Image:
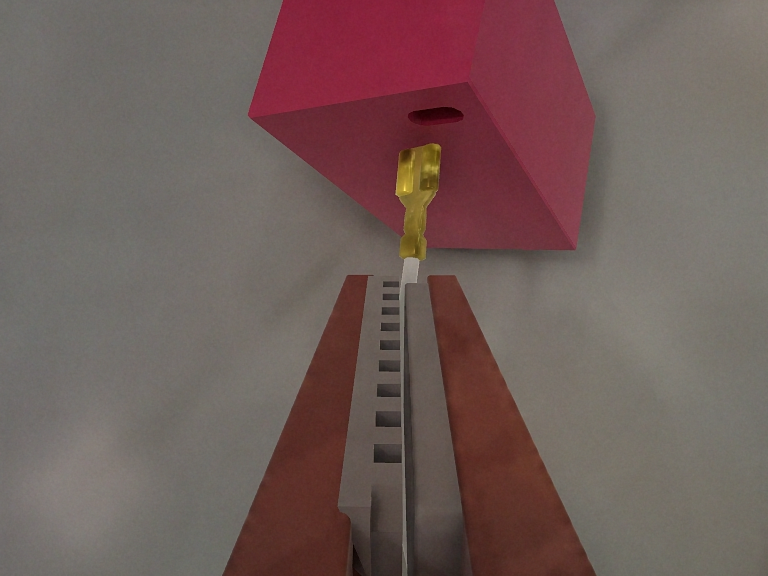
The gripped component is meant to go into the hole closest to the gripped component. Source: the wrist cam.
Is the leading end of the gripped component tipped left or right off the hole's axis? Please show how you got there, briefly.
Leading end at (419, 146)
50 mm back along its center line: (408, 485)
If it were straight, that would be at (345, 475)
The difference has a component of 63.7 px right
At about 7.45 px/mm, that's 63.7 / 7.45 = 8.6 mm
Its back end leans asin(8.6 / 50) = 10° that way, so its leading end points left
Answer: left
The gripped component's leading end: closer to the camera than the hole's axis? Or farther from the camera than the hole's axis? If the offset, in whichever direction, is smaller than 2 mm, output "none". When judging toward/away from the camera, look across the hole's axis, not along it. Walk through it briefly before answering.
Leading end at (419, 146), hole at (435, 116)
Gap along the axis ≈ 1.6 mm
Pushed straight in, it lands at (421, 137)
Its miss has a component of 23.2 px farther from the camera
Scale that way ≈ 3.48 px/mm
Offset = 23.2 / 3.48 = 6.7 mm
Answer: farther
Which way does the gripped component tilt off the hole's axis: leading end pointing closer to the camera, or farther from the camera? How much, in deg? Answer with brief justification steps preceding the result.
If it were straight, the gripped component would be seen about 62° from end-on
It's seen about 61° from end-on
Its back end leans 62 - 61 = 1° closer to the camera, so its leading end points farther from the camera
Answer: 1° farther
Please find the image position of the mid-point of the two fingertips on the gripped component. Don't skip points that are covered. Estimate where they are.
(400, 341)
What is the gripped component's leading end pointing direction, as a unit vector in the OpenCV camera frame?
[0.05, -0.97, 0.24]
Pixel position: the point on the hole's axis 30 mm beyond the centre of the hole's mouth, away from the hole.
(390, 315)
